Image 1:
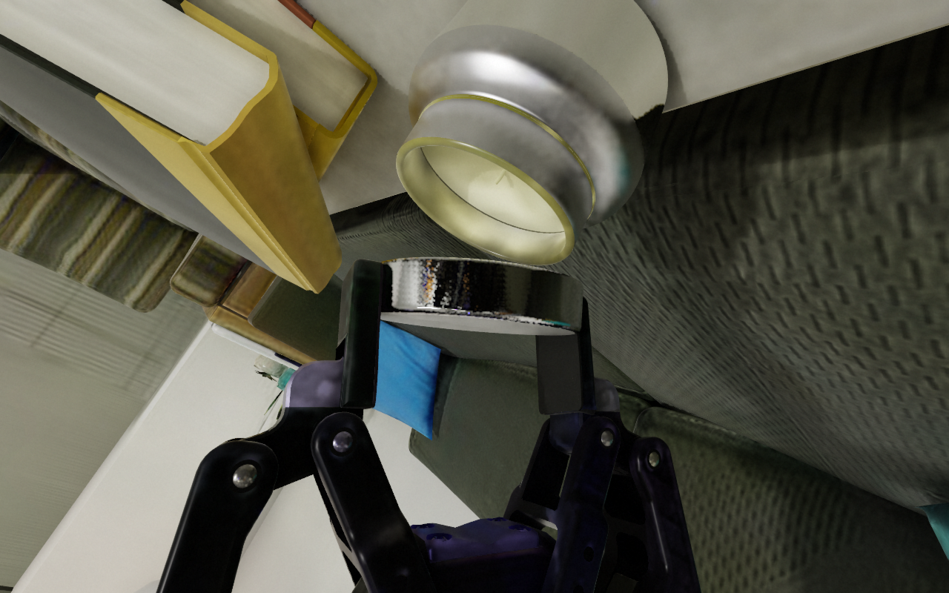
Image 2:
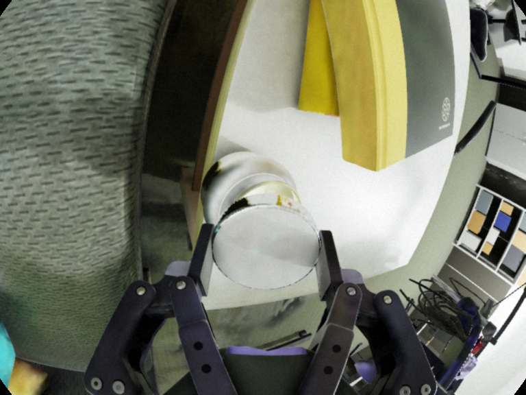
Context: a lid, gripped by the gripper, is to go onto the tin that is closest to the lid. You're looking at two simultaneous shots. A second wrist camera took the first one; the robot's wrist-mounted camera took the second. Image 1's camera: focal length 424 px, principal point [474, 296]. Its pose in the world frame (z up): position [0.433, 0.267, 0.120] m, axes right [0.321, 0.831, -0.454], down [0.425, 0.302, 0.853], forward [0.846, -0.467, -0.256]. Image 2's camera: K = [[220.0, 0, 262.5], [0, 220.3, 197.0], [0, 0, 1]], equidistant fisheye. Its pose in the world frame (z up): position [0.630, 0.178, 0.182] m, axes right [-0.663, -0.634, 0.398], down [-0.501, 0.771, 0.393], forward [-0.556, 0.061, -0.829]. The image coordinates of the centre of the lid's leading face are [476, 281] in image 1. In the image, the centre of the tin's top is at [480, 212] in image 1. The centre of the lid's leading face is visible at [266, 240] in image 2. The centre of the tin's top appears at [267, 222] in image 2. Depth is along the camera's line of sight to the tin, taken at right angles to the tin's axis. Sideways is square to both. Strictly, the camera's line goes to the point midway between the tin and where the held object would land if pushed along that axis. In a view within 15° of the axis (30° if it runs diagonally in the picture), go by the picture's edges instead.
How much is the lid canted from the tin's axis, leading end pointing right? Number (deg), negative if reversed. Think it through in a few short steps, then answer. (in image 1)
Leading end at [476, 281]
10 mm back along its center line: [473, 313]
If it were straight, that would be at [461, 309]
The difference has a component of 13.0 px right
At about 3.29 px/mm, that's 13.0 / 3.29 = 4.0 mm
Its tail end leans asin(4.0 / 10) = 24° that way, so its leading end points left
Answer: -24
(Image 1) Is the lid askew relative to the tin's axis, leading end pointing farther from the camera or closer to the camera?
closer
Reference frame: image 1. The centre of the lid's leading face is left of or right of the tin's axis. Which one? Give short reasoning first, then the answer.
Leading end at [476, 281], tin at [480, 212]
Gap along the axis ≈ 19.4 mm
Pushed straight on, it lands at [504, 230]
Its miss has a component of 29.0 px right
Scale that way ≈ 3.17 px/mm
Offset = 29.0 / 3.17 = 9.1 mm
Answer: right
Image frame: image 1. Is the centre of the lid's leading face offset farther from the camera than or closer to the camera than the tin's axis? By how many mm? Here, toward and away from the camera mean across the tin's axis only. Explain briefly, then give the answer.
Image 1: leading end at [476, 281], tin at [480, 212]
Image 2: leading end at [266, 240], tin at [267, 222]
Let g be the gap along the axis, d the offset away from image 1's camera, and s the offset to the right in image 1
s ≈ 9.1 mm
In image 1 it looks 18.7 mm out along the axis: 0.91 g + 0.42 d - 0.02 s = 18.7
In image 2 it looks 7.9 mm out along the axis: 0.64 g - 0.73 d - 0.26 s = 7.9
Solving: g = 19.4 mm, d = 2.9 mm
Answer: 2.9 mm farther
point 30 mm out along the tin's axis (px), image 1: [434, 294]
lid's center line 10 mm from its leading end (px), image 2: [266, 250]
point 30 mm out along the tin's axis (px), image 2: [287, 246]
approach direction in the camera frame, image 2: [-0.40, -0.39, 0.83]
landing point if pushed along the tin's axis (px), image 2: [254, 224]
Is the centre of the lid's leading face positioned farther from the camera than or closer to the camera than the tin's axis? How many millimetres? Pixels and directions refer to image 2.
5.4 mm closer
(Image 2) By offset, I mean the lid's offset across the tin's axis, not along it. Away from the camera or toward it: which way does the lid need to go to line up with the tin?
away
